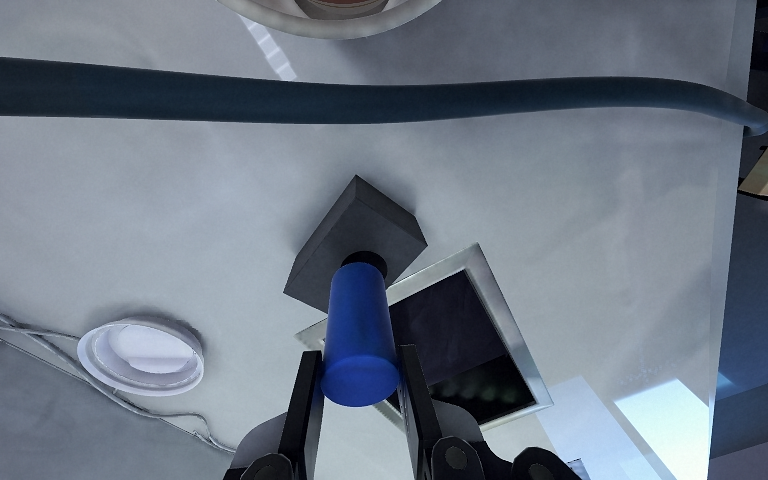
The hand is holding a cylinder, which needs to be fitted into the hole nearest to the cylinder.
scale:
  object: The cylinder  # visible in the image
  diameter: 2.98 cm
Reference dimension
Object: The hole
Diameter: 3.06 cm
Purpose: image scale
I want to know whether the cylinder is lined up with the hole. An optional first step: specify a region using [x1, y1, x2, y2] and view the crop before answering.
[230, 170, 460, 400]
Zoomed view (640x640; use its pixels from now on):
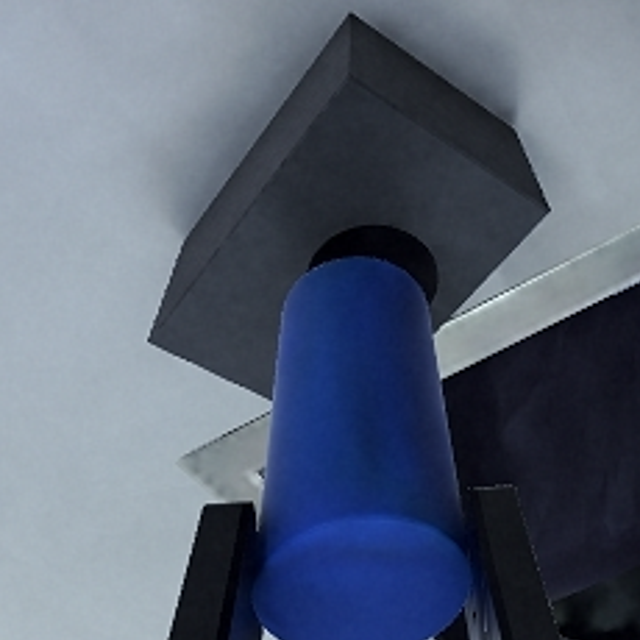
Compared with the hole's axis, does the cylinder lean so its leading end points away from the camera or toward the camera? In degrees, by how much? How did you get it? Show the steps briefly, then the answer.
If it were straight, the cylinder would be seen about 38° from end-on
It's seen about 36° from end-on
Its rear end leans 38 - 36 = 2° toward the camera, so its leading end points away from the camera
Answer: Away, 2 deg
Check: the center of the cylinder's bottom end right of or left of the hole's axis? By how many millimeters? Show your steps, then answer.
Leading end at (355, 317), hole at (372, 281)
Gap along the axis ≈ 20.2 mm
Pushed straight in, it lands at (355, 261)
Its miss has a component of 16.5 px left
Scale that way ≈ 4.41 px/mm
Offset = 16.5 / 4.41 = 3.7 mm
Answer: Left, 3.7 mm
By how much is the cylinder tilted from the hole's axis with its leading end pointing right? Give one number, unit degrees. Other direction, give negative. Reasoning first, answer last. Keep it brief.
Leading end at (355, 317)
50 mm back along its center line: (363, 524)
If it were straight, that would be at (356, 532)
The difference has a component of 7.1 px right
At about 6.91 px/mm, that's 7.1 / 6.91 = 1.0 mm
Its rear end leans asin(1.0 / 50) = 1° that way, so its leading end points left
Answer: -1
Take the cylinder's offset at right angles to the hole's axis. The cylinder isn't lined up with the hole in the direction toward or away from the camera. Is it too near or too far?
Too near
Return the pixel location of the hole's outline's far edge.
(373, 334)
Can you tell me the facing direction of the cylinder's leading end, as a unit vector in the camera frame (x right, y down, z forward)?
[-0.10, -0.46, 0.88]
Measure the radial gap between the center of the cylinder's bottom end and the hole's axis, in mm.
6.8 mm
